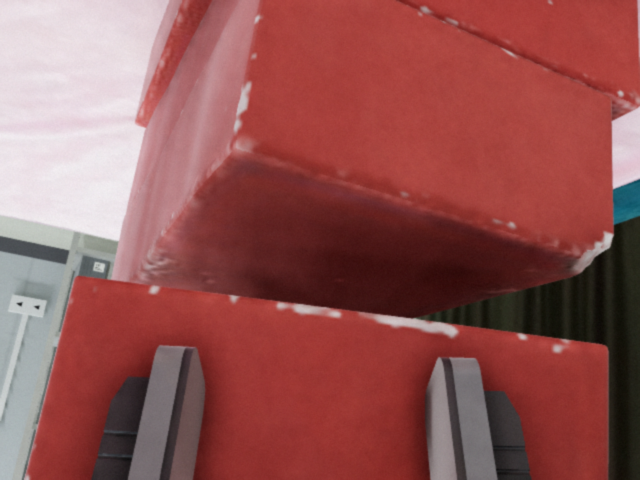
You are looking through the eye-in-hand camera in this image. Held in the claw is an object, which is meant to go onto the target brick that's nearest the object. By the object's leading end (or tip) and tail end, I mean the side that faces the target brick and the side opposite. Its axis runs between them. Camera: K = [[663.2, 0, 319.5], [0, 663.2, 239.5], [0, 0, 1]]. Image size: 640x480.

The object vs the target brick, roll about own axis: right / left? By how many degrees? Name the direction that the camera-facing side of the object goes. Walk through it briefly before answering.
Across its leading end, its midline runs from [171, 347] to [477, 387]
Matched to the target brick, that would run from [172, 340] to [453, 390]
So it's rolled about 22° left
Final answer: 22° left
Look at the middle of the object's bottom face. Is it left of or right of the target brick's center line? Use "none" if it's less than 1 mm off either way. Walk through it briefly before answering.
Leading end at [324, 367], target brick at [279, 297]
Gap along the axis ≈ 25.3 mm
Pushed straight on, it lands at [331, 303]
Its miss has a component of 52.5 px right
Scale that way ≈ 2.5 px/mm
Offset = 52.5 / 2.5 = 21.0 mm
Final answer: right
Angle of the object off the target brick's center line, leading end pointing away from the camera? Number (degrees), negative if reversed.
-1
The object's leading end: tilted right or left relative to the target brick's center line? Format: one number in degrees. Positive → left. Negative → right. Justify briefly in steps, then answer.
Leading end at [324, 367]
30 mm back along its center line: [314, 447]
If it were straight, that would be at [314, 447]
The difference has a component of 0.4 px left
At about 2.67 px/mm, that's 0.4 / 2.67 = 0.1 mm
Its tail end leans asin(0.1 / 30) = 0° that way
Final answer: 0
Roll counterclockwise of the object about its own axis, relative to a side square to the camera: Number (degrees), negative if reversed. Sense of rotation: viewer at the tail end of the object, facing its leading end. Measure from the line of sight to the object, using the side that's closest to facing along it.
-1
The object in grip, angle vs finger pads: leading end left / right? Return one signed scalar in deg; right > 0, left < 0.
+5
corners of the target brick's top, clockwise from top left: [228, 148], [628, 265], [298, 350], [103, 313]
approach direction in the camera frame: [0.12, -0.94, 0.31]
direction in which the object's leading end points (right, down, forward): [0.13, -0.95, 0.29]
